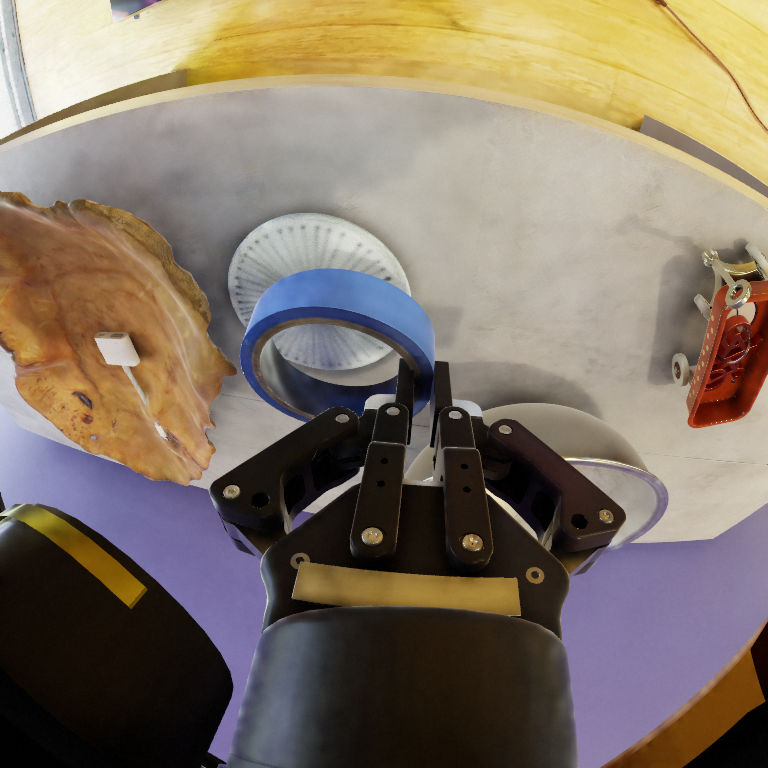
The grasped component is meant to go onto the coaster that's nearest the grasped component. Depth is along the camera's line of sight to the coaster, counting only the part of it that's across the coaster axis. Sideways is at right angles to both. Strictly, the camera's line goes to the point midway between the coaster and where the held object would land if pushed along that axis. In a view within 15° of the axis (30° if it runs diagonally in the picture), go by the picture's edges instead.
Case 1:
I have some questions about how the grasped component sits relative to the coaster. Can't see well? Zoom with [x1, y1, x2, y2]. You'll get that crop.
[160, 40, 590, 470]
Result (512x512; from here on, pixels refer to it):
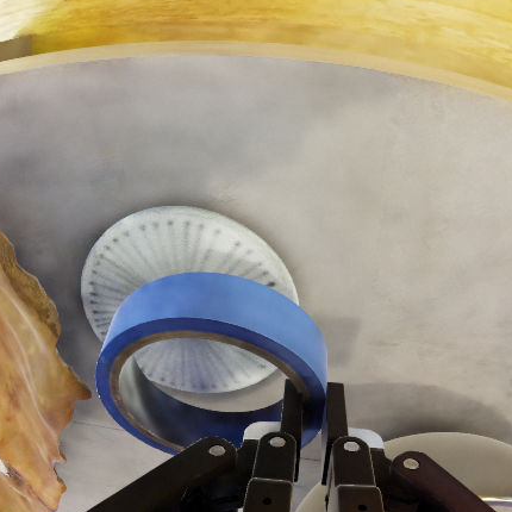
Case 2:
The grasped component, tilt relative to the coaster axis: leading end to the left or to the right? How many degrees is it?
5° left
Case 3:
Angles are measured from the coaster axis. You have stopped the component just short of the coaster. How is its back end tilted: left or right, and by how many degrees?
Right, 5°
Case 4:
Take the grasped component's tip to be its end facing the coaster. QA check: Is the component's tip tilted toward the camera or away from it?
The tip is tilted 4° toward the camera.
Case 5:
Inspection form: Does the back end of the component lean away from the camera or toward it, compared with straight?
The back end leans 4° away from the camera.
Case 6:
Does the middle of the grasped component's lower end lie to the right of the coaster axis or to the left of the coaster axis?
right
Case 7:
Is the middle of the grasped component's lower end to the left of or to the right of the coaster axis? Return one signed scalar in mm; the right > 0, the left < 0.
20.5
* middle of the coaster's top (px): [183, 315]
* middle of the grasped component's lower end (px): [216, 360]
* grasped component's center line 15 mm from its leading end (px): [210, 388]
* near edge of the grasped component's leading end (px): [253, 280]
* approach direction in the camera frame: [0.14, -0.75, 0.65]
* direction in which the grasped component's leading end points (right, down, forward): [0.09, -0.81, 0.58]
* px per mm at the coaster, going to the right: 2.2
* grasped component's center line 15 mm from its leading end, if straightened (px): [208, 385]
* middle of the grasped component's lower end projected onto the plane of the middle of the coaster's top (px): [226, 328]
